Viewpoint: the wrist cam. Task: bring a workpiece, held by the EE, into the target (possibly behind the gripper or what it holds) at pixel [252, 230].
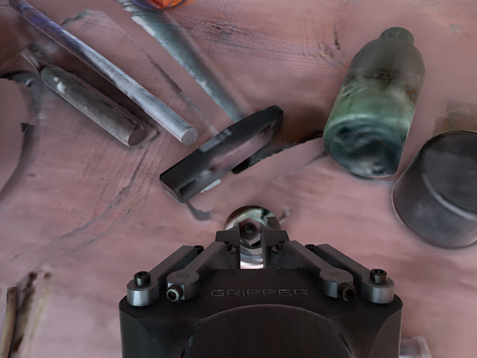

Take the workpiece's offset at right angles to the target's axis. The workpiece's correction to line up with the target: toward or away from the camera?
Away
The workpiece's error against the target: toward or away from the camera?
Toward
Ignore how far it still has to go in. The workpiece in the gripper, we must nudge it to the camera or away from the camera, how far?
Away from the camera, 3.1 mm.
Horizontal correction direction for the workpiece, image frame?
right
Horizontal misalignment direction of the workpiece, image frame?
left
